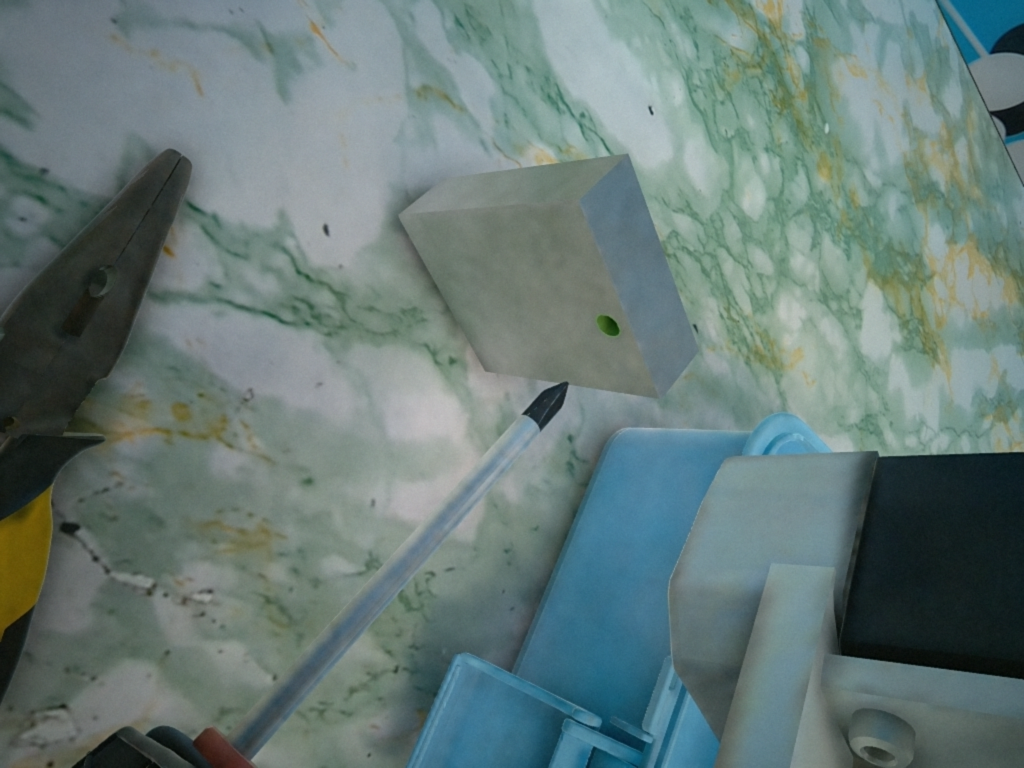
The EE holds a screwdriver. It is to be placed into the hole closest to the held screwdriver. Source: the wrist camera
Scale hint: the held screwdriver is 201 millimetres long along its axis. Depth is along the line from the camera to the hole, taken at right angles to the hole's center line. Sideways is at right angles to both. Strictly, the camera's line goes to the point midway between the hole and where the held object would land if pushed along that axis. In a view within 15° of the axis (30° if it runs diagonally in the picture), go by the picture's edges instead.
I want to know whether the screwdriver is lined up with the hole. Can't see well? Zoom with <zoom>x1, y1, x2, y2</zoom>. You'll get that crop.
<zoom>490, 270, 690, 470</zoom>
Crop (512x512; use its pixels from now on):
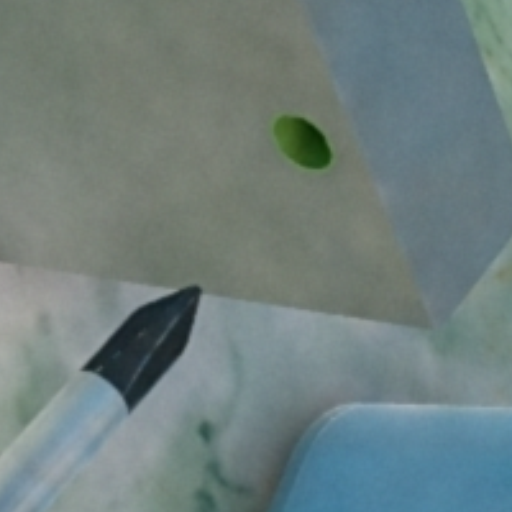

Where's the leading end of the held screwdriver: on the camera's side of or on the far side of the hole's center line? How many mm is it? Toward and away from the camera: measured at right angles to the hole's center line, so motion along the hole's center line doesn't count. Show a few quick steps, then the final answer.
Leading end at (197, 288), hole at (302, 142)
Gap along the axis ≈ 23.0 mm
Pushed straight in, it lands at (329, 138)
Its miss has a component of 21.0 px towards the camera
Scale that way ≈ 6.07 px/mm
Offset = 21.0 / 6.07 = 3.5 mm
Answer: camera's side, 3.5 mm

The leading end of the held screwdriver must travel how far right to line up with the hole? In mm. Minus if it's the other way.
-1.7

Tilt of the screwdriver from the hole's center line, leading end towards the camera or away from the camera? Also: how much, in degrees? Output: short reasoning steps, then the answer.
If it were straight, the screwdriver would be seen about 59° from end-on
It's seen about 58° from end-on
Its rear end leans 59 - 58 = 1° towards the camera, so its leading end points away from the camera
Answer: away, 1°
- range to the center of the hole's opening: 19.2 cm
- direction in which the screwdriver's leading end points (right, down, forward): [0.61, -0.63, 0.48]
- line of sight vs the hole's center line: 54°
